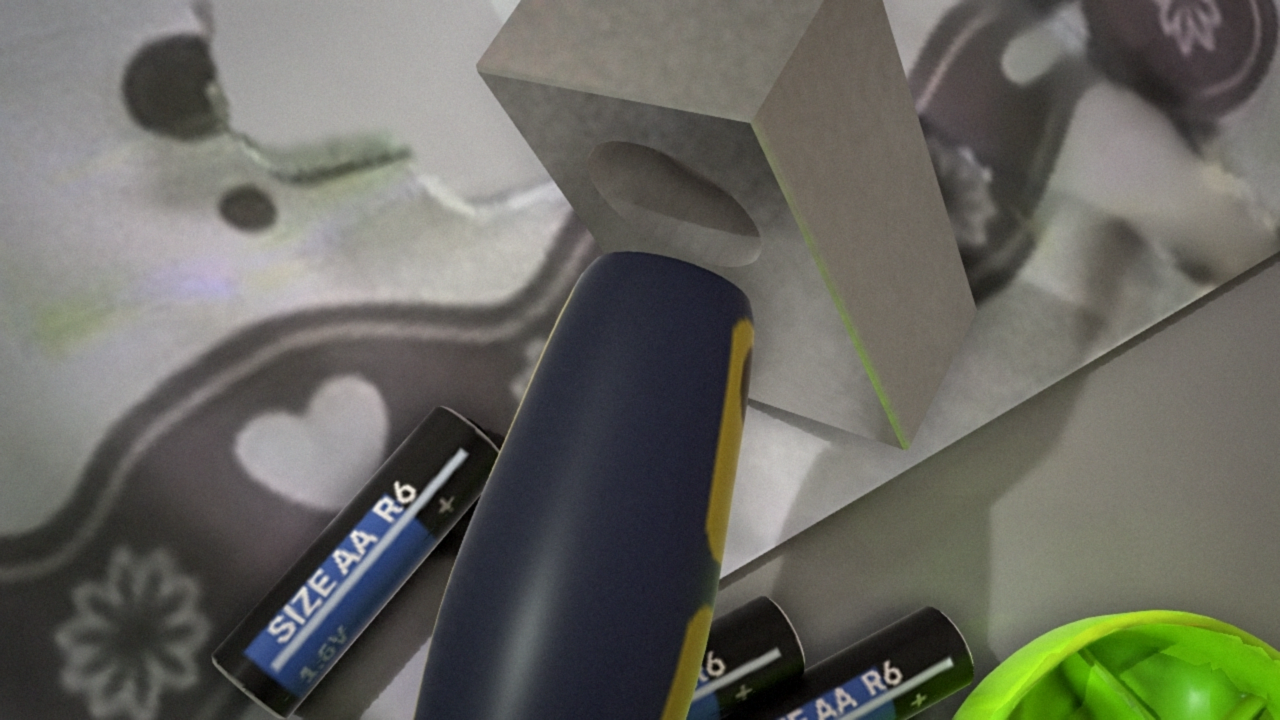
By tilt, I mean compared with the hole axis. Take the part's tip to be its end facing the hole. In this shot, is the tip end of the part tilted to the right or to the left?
It's tilted to the left.

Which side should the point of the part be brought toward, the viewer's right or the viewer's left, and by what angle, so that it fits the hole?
The viewer's right, 13.5°

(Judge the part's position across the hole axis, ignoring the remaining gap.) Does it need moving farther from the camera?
Yes.

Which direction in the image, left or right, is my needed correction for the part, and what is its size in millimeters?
Left, 4.6 mm

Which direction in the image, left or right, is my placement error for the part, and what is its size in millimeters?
Right, 4.6 mm
